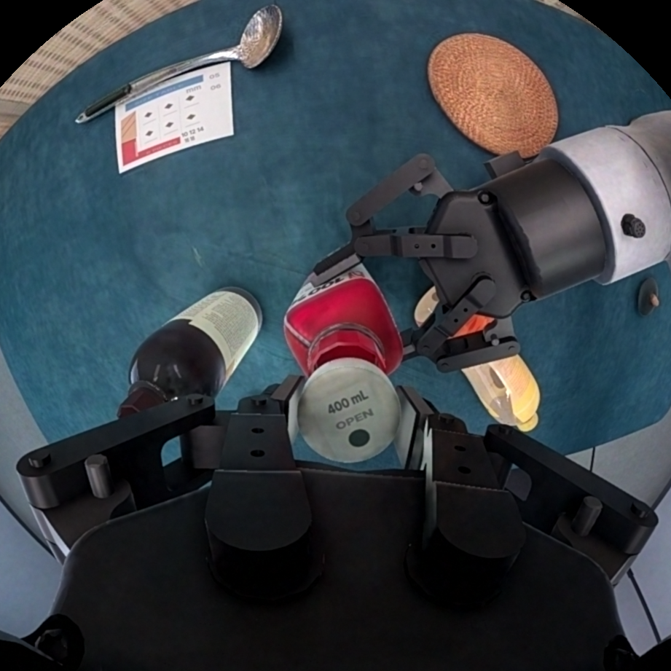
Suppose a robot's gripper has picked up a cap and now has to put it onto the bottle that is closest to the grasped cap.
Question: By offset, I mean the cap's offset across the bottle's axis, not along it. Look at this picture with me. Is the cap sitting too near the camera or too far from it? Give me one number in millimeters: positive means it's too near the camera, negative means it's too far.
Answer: -8.5 mm
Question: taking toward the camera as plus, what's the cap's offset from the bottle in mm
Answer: -8.5 mm
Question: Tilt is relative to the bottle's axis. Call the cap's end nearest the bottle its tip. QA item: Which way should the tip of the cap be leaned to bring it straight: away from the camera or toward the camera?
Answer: The tip should be leaned 15° toward the camera.
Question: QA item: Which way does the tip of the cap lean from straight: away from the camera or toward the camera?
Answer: The tip leans 15° away from the camera.
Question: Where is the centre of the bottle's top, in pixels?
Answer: (347, 378)
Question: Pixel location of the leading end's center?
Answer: (348, 403)
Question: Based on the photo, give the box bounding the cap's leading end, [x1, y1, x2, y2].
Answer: [302, 357, 394, 445]
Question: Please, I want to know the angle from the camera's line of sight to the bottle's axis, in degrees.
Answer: 29 deg
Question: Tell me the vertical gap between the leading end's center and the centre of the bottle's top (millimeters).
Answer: 7.3 mm
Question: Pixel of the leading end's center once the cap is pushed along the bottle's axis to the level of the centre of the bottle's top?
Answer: (348, 394)
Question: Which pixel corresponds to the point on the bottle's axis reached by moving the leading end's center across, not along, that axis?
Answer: (347, 386)
